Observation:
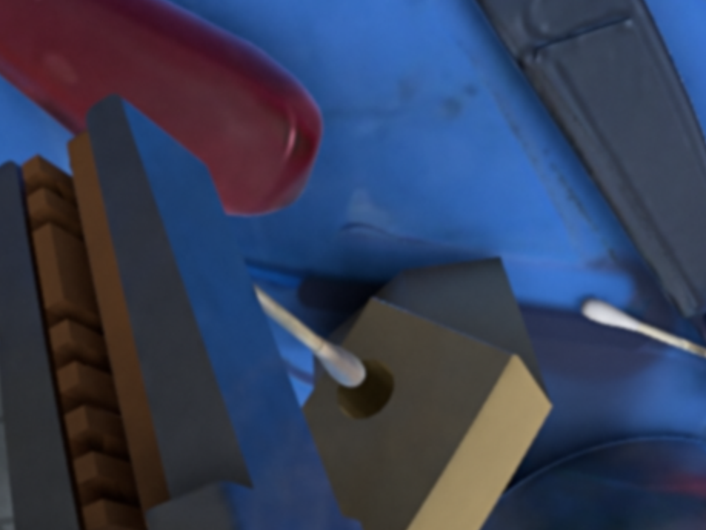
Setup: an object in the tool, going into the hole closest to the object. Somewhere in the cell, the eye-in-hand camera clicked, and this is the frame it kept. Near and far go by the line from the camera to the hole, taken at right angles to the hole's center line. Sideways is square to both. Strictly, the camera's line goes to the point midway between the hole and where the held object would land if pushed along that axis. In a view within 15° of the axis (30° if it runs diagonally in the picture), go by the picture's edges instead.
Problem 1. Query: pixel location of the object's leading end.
(356, 376)
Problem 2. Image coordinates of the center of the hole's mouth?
(365, 388)
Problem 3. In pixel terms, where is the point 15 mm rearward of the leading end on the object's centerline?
(315, 344)
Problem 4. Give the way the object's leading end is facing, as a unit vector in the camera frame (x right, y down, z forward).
[0.53, 0.41, 0.74]
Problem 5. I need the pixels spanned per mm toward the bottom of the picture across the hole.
6.3
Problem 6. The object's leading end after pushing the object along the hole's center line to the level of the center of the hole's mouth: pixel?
(375, 395)
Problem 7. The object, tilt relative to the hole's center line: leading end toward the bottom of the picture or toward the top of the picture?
Up
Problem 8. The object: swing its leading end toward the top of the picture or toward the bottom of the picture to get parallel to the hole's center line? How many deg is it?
3° down
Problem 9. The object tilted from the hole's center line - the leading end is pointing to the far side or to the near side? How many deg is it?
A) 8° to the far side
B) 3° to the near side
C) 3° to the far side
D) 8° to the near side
A
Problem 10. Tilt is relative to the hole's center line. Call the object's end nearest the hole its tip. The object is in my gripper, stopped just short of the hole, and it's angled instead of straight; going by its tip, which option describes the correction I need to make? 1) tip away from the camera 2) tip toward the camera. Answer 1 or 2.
2
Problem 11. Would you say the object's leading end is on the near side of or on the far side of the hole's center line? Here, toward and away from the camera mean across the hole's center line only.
Near side
